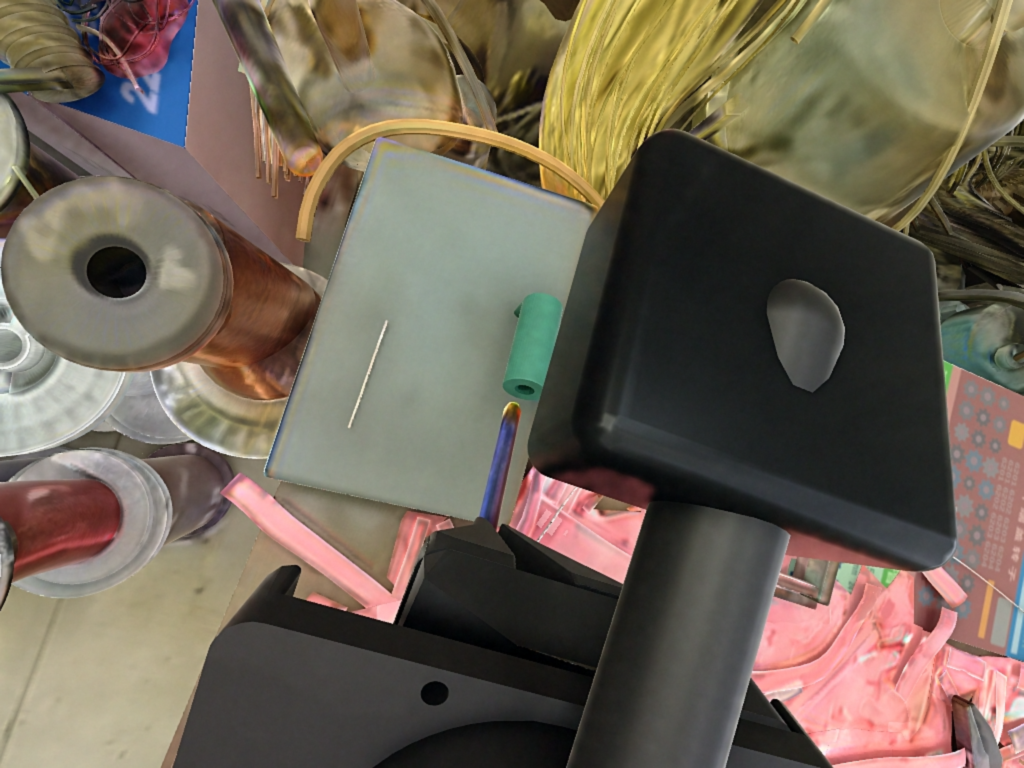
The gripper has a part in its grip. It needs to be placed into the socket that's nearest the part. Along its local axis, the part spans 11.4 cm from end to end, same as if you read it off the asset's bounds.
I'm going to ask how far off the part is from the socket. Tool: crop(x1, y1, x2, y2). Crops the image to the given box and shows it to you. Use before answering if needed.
crop(450, 370, 550, 470)
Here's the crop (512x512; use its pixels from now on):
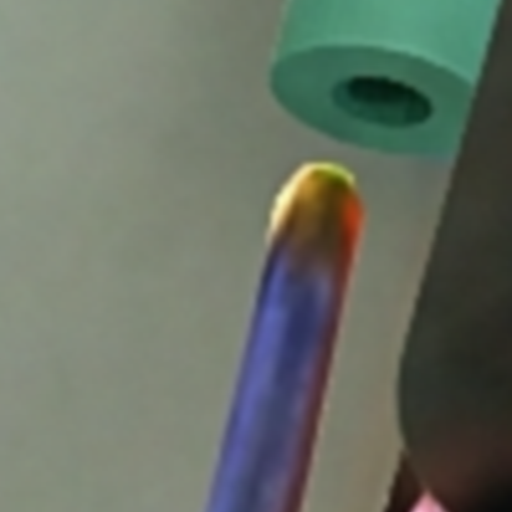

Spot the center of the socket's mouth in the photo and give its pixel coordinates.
(381, 102)

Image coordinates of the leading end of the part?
(326, 178)

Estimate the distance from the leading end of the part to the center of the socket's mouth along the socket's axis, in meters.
0.0075

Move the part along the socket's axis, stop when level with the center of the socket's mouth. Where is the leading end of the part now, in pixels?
(342, 111)

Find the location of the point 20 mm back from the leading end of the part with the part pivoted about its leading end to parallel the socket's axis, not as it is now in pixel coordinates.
(283, 370)

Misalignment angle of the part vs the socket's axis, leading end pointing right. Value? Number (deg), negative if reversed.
0

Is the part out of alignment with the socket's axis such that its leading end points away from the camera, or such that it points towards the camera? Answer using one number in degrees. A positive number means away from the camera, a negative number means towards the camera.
8

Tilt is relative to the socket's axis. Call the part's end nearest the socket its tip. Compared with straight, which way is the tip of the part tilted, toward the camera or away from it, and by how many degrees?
Away from the camera, 8°

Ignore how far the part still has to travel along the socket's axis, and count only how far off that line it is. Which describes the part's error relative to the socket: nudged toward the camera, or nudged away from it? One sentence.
It's nudged away from the camera.

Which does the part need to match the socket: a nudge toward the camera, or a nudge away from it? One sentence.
It needs a nudge toward the camera.
